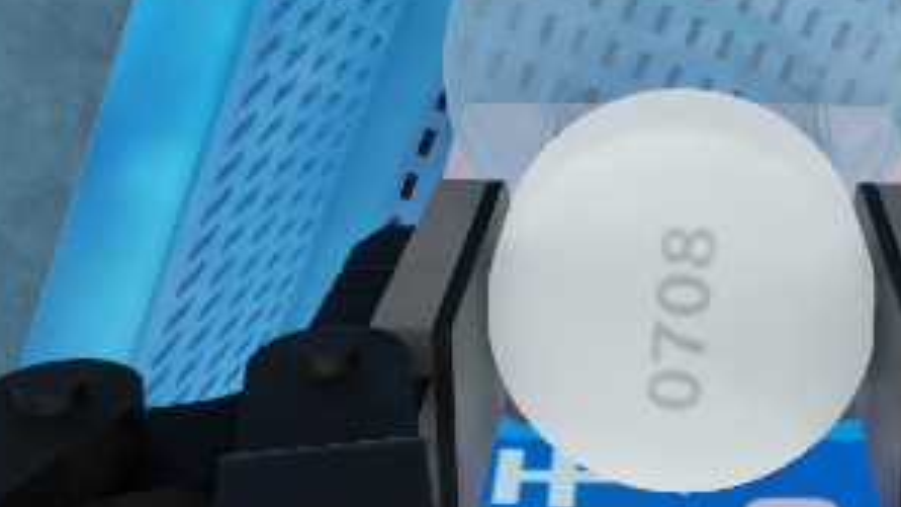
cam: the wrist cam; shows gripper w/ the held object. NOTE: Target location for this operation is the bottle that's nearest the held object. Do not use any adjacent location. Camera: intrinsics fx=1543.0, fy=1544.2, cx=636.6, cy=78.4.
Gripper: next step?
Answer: Swing the held object's back end 10 deg away from the viewer, pivoting on its leading end. Shift the held object 2.7 mm toward the viewer. Then guide it straight on.
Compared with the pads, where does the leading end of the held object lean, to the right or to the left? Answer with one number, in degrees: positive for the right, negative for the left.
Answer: 0
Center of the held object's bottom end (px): (681,256)
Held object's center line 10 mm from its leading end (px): (681,293)
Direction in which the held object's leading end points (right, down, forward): [0.03, -0.24, 0.97]
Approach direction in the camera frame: [0.01, -0.40, 0.92]
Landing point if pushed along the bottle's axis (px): (680,227)
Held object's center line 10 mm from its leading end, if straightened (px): (682,309)
